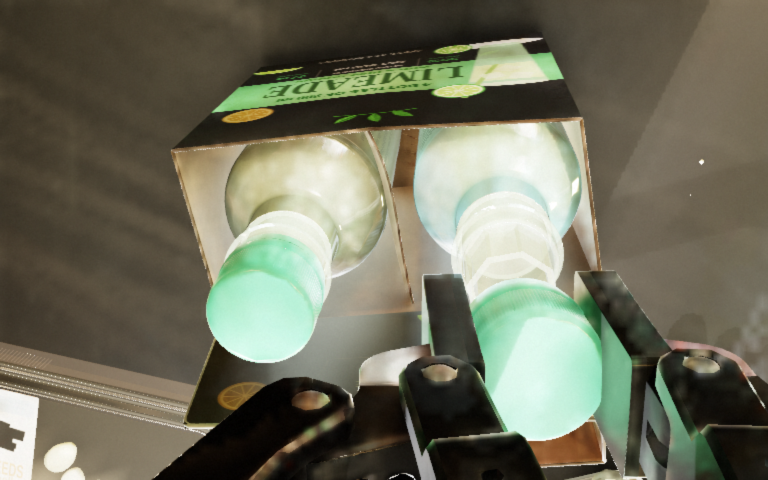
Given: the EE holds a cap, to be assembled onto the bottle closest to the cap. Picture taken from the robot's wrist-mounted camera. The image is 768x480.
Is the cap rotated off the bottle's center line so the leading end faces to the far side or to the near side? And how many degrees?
9° to the far side
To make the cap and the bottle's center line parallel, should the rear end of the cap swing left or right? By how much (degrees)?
6° left
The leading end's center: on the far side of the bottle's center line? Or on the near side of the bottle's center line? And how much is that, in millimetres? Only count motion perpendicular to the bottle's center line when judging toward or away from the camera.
2 mm to the near side
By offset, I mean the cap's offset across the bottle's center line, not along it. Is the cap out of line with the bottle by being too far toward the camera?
Yes
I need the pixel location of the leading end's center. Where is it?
(520, 338)
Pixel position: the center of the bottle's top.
(512, 293)
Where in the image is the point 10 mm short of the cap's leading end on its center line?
(529, 357)
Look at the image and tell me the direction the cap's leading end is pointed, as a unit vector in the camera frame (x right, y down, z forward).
[-0.01, -0.23, 0.97]
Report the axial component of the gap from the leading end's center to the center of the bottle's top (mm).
24
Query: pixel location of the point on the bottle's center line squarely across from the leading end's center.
(520, 347)
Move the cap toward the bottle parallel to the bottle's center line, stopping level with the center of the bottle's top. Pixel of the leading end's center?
(512, 285)
